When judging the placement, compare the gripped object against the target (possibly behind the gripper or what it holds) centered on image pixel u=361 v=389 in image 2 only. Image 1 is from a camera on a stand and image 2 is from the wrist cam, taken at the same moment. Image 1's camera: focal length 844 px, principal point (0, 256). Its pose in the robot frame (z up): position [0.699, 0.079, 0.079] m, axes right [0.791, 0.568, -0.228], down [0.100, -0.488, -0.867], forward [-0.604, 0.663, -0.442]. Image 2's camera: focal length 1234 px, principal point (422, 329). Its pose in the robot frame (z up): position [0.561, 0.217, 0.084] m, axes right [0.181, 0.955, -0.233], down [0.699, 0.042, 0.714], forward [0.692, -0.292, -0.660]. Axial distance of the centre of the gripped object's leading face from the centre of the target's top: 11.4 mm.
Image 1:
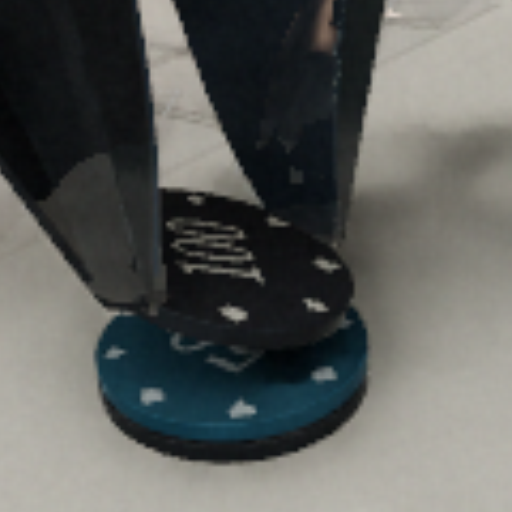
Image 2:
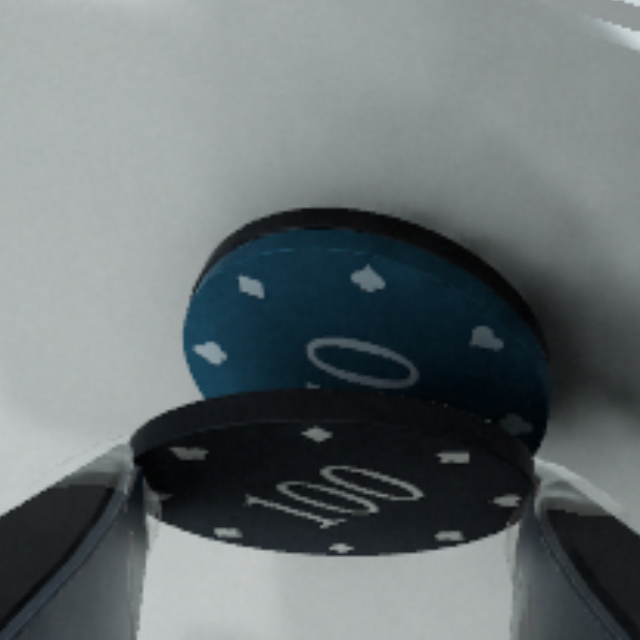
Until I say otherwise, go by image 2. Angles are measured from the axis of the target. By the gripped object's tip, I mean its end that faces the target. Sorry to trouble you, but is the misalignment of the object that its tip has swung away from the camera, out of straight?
No
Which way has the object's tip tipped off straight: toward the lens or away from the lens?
Toward the lens, by 13°.
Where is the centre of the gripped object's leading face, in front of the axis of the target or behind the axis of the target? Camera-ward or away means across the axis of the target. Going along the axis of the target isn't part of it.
in front
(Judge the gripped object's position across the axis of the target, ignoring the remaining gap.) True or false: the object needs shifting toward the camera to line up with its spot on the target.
False
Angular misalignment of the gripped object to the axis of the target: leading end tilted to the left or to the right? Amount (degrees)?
left, 16°
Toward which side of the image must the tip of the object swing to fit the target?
Right
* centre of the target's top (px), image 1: (224, 337)
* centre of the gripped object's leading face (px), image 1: (208, 267)
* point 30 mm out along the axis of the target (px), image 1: (199, 148)
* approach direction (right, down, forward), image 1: [0.23, 0.87, 0.44]
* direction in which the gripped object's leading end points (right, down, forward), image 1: [-0.12, 0.86, 0.50]
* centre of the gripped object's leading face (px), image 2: (332, 469)
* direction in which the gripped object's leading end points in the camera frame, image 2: [0.02, -0.89, 0.45]
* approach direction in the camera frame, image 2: [0.23, -0.71, 0.66]
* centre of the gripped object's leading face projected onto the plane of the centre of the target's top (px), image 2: (364, 380)
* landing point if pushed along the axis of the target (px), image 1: (217, 333)
